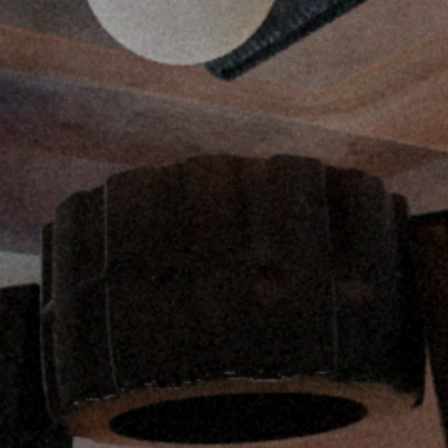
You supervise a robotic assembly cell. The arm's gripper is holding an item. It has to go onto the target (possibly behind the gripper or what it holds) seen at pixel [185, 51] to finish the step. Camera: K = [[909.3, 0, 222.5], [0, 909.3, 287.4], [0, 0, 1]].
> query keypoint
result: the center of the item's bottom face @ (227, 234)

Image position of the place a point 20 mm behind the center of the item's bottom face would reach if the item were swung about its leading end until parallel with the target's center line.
(233, 352)
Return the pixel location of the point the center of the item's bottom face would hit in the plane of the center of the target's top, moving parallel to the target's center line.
(217, 50)
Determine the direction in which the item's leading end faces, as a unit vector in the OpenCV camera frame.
[-0.05, -0.94, 0.33]
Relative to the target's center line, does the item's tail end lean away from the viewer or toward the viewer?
toward
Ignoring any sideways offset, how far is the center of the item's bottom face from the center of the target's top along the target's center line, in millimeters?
34 mm
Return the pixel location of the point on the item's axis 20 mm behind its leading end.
(233, 349)
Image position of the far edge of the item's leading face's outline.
(227, 293)
